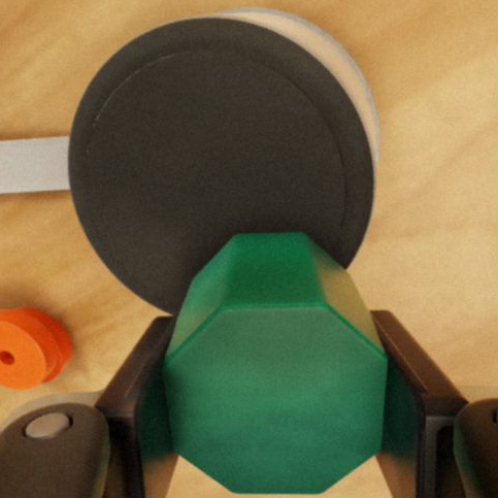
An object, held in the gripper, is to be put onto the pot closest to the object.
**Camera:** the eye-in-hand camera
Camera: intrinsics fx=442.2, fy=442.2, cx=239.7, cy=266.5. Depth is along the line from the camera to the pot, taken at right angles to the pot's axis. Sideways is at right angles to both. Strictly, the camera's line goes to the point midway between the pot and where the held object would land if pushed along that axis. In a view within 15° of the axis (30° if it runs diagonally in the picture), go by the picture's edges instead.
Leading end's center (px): [270, 306]
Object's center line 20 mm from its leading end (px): [272, 350]
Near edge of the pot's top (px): [261, 60]
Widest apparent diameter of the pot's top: 275 px
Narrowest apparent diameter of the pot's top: 254 px
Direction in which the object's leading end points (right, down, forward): [0.05, -0.35, 0.93]
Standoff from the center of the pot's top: 3.8 mm
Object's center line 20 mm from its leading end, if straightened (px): [259, 356]
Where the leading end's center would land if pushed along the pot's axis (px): [272, 299]
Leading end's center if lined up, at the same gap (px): [205, 203]
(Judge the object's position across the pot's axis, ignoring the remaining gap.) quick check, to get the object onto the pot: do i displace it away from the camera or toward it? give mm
toward the camera, 17.4 mm
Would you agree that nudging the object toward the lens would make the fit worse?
No
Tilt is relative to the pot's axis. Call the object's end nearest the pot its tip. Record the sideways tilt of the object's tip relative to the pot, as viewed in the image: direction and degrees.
Left, 5.2°
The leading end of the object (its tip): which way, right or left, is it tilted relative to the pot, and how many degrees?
Left, 5.2°
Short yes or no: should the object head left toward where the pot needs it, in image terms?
Yes
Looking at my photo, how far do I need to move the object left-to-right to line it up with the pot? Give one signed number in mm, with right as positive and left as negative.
-23.6 mm
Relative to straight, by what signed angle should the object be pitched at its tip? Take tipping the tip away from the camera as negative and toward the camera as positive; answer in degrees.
+6.9°
